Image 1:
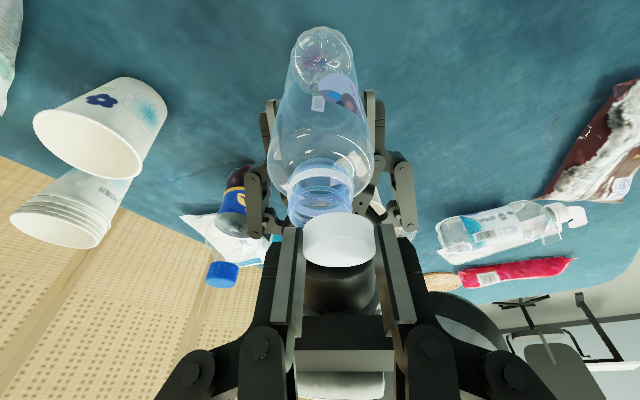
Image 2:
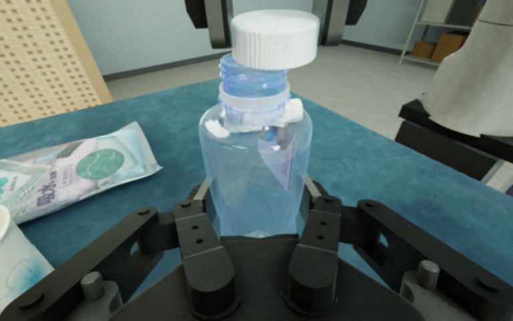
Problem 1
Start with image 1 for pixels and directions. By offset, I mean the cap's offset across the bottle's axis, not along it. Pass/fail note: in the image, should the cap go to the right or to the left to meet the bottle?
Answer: To the left

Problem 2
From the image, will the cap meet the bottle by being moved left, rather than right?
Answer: Yes

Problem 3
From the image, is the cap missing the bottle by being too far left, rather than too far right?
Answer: No

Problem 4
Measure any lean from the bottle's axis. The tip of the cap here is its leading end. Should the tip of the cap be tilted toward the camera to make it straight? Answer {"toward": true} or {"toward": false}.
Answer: {"toward": false}

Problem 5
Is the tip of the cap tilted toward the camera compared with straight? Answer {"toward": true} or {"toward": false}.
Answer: {"toward": true}

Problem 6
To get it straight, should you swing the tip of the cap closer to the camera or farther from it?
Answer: farther

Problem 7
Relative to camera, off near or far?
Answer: Far

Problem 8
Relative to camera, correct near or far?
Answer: Near

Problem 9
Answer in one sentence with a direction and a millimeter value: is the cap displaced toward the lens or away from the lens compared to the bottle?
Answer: It is displaced 6.1 mm away from the lens.
